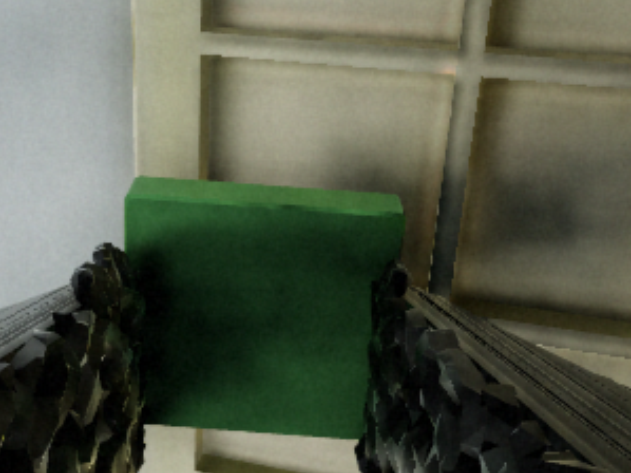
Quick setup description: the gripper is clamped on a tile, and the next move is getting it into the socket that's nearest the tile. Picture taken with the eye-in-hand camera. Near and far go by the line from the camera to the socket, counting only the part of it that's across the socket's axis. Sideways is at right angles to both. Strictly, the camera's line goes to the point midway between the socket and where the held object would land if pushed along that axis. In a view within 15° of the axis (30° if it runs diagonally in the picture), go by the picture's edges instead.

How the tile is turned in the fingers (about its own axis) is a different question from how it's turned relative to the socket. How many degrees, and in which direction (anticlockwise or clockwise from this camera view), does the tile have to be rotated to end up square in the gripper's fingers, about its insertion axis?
2°, anticlockwise
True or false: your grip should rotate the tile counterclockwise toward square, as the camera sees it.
True
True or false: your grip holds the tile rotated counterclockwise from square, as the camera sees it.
False
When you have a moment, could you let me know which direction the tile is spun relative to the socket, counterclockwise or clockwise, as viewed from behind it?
Clockwise
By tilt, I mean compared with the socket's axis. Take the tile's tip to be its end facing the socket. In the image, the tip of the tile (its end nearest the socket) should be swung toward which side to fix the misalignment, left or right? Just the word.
right
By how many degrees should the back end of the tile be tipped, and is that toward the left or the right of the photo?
11°, toward the left.
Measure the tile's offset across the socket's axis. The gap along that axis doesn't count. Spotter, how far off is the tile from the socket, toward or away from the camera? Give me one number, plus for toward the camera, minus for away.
-10 mm
